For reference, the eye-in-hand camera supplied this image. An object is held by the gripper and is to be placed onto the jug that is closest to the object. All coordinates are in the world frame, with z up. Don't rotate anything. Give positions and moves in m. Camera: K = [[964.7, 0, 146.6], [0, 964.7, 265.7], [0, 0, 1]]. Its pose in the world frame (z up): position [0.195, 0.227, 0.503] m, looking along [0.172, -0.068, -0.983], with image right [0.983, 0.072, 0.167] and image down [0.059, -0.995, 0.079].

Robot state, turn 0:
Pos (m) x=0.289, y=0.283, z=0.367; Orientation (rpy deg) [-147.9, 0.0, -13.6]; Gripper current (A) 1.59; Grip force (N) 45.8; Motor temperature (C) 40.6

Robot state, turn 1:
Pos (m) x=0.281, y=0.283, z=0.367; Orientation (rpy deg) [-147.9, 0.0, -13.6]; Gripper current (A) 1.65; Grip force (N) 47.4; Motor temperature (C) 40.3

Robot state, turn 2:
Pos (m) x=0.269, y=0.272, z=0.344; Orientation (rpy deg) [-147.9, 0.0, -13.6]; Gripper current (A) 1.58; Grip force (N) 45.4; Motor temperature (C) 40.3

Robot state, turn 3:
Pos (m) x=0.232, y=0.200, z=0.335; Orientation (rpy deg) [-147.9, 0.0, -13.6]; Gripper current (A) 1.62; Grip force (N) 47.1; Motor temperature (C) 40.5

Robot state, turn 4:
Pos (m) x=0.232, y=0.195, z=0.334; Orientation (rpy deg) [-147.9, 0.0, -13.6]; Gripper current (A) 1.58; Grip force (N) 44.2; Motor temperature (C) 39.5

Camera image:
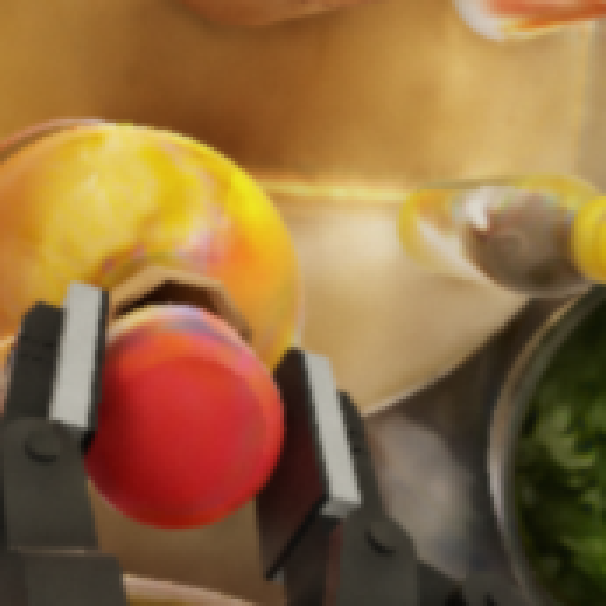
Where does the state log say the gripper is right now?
x=0.232, y=0.195, z=0.334
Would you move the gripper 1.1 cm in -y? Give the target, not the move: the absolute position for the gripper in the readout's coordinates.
x=0.232, y=0.184, z=0.334
